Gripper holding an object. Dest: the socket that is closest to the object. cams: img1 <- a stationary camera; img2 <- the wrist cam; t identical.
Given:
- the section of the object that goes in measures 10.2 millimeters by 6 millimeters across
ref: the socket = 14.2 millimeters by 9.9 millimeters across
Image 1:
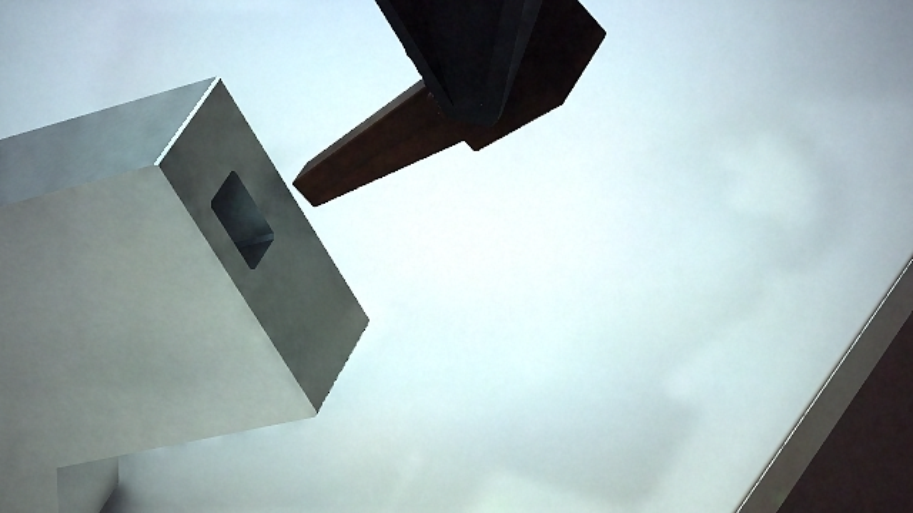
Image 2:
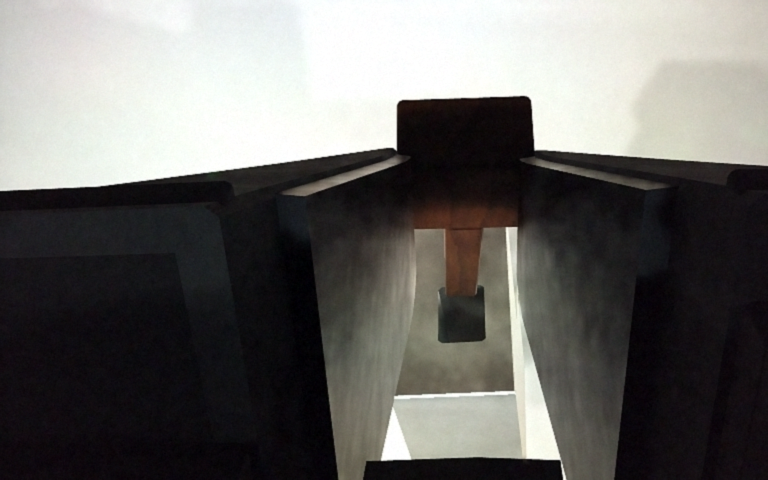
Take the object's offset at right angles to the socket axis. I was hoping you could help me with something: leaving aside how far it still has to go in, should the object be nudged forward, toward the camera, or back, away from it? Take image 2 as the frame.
back
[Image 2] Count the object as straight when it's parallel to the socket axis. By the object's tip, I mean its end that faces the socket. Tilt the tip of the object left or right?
Right
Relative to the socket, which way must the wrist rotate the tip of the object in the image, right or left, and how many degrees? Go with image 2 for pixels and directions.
Right, 3.8 degrees
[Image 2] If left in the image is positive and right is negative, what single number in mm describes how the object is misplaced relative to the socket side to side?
-0.9 mm
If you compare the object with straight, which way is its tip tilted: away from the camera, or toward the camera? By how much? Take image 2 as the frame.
Away from the camera, 16.1 degrees
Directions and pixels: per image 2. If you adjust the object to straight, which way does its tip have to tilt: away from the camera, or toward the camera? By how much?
Toward the camera, 16.1 degrees
